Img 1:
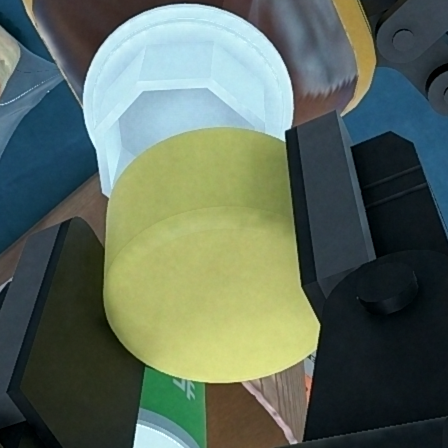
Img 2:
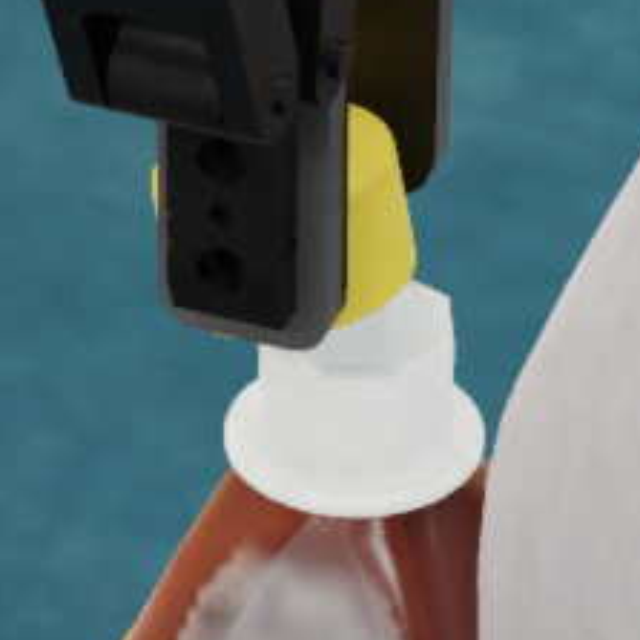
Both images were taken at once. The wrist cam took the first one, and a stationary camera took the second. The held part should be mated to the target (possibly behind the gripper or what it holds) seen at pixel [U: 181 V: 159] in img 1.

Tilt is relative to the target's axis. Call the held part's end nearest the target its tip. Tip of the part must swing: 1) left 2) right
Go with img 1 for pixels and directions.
2

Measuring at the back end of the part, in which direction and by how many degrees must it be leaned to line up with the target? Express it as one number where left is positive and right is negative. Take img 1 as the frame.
+4°

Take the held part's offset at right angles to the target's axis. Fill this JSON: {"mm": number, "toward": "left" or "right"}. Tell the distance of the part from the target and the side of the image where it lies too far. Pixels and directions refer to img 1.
{"mm": 5.9, "toward": "right"}

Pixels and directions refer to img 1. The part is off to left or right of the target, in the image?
Right

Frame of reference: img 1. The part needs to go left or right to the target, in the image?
Left

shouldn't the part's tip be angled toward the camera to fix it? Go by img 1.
no

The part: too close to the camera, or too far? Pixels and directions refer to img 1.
Too far
